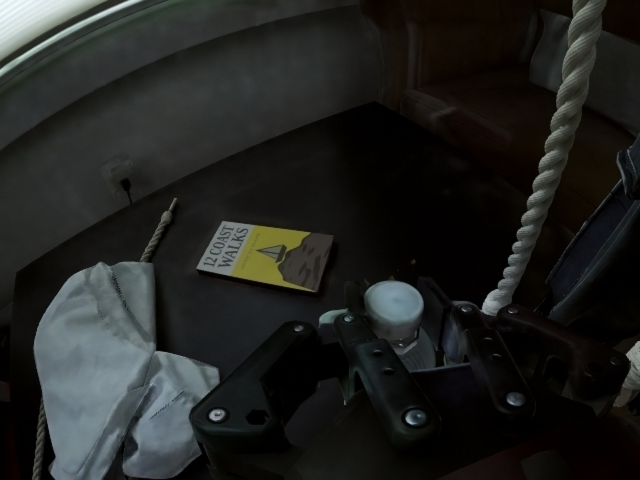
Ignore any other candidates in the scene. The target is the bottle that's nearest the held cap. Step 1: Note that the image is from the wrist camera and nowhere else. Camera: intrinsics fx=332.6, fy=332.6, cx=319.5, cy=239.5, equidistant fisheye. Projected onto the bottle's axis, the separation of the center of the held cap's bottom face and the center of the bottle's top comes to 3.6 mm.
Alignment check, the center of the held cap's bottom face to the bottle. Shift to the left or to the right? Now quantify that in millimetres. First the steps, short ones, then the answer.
Leading end at x=391, y=316, bottle at x=397, y=326
Gap along the axis ≈ 3.6 mm
Pushed straight on, it lands at x=390, y=320
Its miss has a component of 8.0 px to the left
Scale that way ≈ 1.98 px/mm
Offset = 8.0 / 1.98 = 4.0 mm
Answer: Right, 4.0 mm
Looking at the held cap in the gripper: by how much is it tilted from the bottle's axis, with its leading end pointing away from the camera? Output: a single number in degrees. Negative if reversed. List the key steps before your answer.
If it were straight, the held cap would be seen about 28° from end-on
It's seen about 41° from end-on
Its upper end leans 41 - 28 = 13° further from the camera, so its leading end points nearer to the camera
Answer: -13
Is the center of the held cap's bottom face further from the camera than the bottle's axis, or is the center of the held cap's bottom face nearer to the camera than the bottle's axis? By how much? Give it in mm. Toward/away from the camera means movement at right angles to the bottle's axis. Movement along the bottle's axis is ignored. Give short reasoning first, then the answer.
Leading end at x=391, y=316, bottle at x=397, y=326
Gap along the axis ≈ 3.6 mm
Pushed straight on, it lands at x=390, y=320
Its miss has a component of 5.6 px further from the camera
Scale that way ≈ 1.78 px/mm
Offset = 5.6 / 1.78 = 3.1 mm
Answer: Further, 3.1 mm
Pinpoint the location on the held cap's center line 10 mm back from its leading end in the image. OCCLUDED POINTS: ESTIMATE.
x=393, y=303
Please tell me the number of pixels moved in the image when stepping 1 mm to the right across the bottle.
2.0
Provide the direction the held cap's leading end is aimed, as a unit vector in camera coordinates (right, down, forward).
[0.05, 0.80, 0.60]
